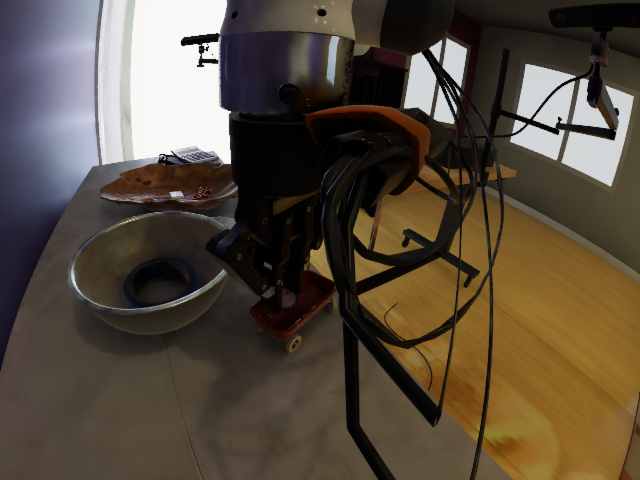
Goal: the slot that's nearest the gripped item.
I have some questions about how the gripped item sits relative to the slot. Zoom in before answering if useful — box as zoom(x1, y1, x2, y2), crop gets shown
zoom(200, 180, 400, 380)
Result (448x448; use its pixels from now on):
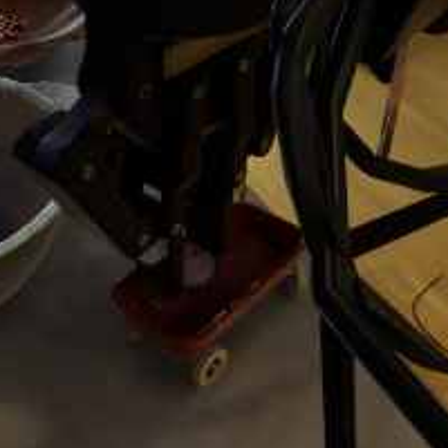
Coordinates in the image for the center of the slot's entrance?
[216, 262]
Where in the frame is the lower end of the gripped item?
[184, 265]
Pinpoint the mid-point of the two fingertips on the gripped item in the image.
[185, 265]
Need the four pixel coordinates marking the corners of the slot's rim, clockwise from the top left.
[110, 290], [239, 200], [310, 235], [186, 341]
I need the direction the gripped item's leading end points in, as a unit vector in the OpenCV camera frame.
[-0.05, 0.83, 0.56]
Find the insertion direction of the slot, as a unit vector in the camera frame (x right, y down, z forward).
[-0.11, 0.86, 0.49]
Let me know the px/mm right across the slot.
2.2
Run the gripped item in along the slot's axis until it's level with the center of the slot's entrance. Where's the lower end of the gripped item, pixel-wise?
[183, 275]
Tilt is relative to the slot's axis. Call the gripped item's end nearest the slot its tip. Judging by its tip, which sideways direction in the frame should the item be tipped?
Left
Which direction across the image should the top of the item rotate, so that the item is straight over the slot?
Right
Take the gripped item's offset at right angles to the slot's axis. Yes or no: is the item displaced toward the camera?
Yes
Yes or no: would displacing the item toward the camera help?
No
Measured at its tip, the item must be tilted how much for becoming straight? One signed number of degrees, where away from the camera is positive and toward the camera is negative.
-4°
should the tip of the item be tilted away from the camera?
no
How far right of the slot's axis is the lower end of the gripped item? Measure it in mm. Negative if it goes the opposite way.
-14.6
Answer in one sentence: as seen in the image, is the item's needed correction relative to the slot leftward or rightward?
Its needed correction is rightward.
